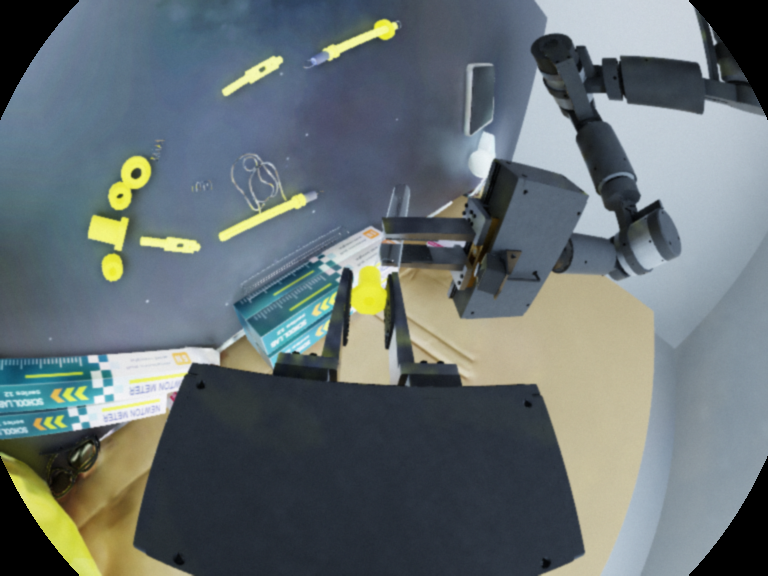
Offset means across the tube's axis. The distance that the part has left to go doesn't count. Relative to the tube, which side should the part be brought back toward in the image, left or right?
Right

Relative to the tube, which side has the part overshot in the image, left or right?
Left

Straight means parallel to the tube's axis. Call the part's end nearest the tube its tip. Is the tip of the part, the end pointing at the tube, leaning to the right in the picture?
No

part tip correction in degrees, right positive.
8

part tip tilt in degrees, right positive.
-8

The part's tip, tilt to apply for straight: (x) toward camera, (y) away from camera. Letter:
x

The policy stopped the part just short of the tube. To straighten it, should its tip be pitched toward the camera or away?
Its tip should be pitched toward the camera.
